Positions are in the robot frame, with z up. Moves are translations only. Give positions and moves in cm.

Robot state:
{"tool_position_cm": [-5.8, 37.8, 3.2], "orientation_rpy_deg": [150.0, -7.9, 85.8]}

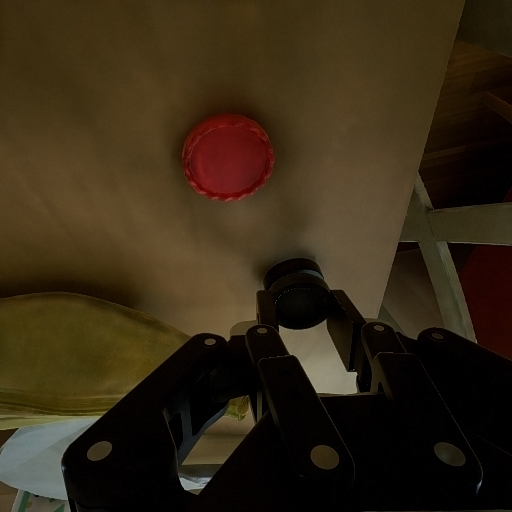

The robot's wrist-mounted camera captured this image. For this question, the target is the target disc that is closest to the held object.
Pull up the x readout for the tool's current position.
-5.8 cm

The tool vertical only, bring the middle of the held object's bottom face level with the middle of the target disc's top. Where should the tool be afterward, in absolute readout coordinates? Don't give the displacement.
[-5.8, 37.8, 2.4]
